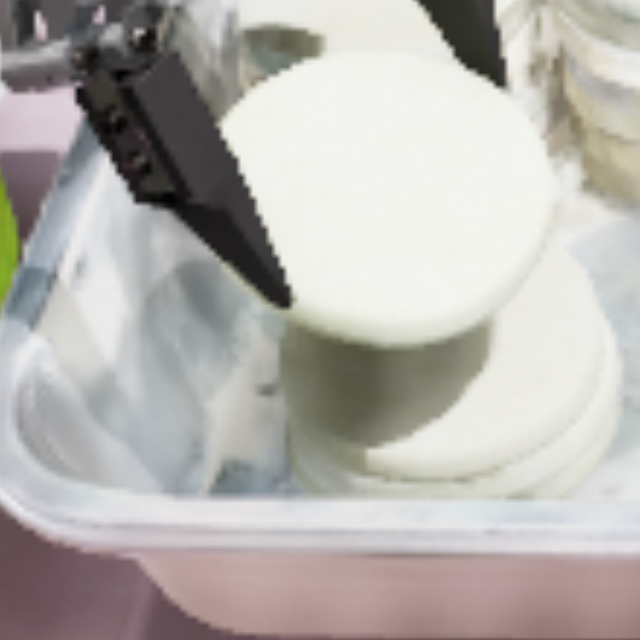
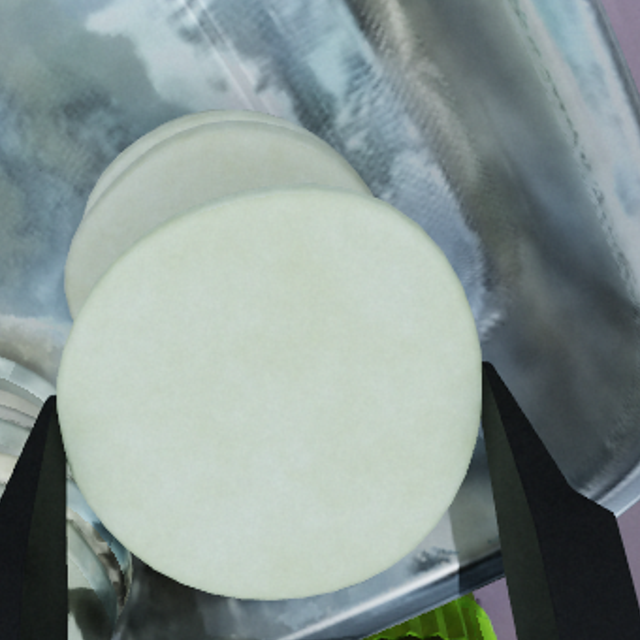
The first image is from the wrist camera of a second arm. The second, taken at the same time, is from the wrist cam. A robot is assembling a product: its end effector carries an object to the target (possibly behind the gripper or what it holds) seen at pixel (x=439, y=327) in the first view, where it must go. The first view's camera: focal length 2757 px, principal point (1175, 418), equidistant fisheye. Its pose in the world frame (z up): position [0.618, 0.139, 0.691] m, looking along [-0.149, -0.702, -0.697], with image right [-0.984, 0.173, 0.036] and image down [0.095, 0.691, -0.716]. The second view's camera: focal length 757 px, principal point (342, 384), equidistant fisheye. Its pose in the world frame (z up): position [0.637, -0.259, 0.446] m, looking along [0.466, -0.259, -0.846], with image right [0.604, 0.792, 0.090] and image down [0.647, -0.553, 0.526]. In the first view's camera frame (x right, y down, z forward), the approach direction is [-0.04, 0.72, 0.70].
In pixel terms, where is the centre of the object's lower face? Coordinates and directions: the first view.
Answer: (379, 207)
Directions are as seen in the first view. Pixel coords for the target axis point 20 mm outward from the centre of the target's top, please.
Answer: (425, 258)
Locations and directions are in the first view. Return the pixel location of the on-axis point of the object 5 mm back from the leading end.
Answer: (380, 190)
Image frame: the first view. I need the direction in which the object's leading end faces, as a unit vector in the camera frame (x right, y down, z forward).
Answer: [-0.23, 0.62, 0.75]
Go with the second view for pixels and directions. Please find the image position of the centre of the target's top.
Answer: (227, 296)
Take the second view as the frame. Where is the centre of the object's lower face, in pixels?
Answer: (273, 396)
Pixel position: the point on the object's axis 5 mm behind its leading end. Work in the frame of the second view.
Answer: (274, 406)
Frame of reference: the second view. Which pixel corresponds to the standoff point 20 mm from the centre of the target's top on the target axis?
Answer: (222, 339)
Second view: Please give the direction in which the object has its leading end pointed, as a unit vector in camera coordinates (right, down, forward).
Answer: [-0.09, -0.32, 0.94]
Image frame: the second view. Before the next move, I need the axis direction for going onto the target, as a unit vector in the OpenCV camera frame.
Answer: [-0.09, -0.53, 0.85]
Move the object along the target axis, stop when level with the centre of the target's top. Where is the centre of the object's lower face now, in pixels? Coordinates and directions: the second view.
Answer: (271, 296)
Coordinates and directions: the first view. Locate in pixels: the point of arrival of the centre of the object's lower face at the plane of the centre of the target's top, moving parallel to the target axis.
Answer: (409, 354)
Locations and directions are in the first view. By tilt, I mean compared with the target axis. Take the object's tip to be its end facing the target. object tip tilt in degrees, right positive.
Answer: -9
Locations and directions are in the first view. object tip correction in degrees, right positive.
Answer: 9
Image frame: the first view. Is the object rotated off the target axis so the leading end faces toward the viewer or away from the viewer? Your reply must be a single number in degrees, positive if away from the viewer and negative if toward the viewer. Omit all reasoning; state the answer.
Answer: 10
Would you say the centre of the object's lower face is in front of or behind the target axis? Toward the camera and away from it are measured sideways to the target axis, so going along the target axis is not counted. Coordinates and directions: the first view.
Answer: in front
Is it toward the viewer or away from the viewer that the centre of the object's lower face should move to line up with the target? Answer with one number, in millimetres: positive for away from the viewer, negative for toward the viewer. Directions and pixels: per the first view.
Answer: 6.5
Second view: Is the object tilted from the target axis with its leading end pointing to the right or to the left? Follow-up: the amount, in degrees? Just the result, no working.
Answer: 1° right
